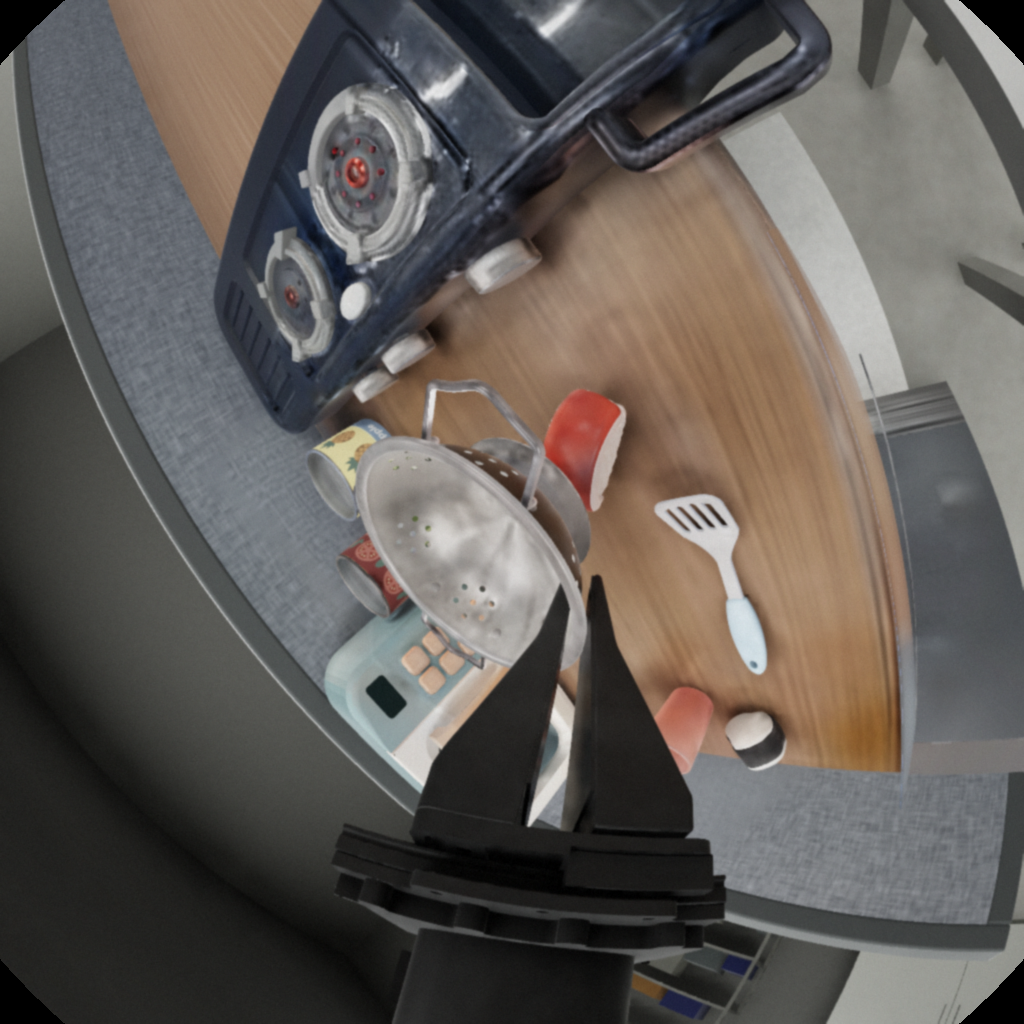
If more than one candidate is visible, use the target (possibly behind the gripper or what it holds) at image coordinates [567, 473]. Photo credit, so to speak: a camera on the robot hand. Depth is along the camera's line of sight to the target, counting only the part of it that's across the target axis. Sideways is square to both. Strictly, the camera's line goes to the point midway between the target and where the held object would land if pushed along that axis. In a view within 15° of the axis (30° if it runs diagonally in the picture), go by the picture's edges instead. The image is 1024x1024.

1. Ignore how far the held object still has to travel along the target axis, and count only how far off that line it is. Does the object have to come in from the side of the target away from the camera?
No

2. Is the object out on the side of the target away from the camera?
No

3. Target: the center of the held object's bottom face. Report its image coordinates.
(521,509)

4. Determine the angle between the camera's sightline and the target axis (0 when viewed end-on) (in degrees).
45.4 deg

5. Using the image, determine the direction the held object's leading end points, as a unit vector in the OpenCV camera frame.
[0.59, -0.55, 0.59]

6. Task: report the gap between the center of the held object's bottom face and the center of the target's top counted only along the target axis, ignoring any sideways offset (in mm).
35 mm

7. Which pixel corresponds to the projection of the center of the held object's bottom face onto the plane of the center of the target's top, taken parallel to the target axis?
(569,464)
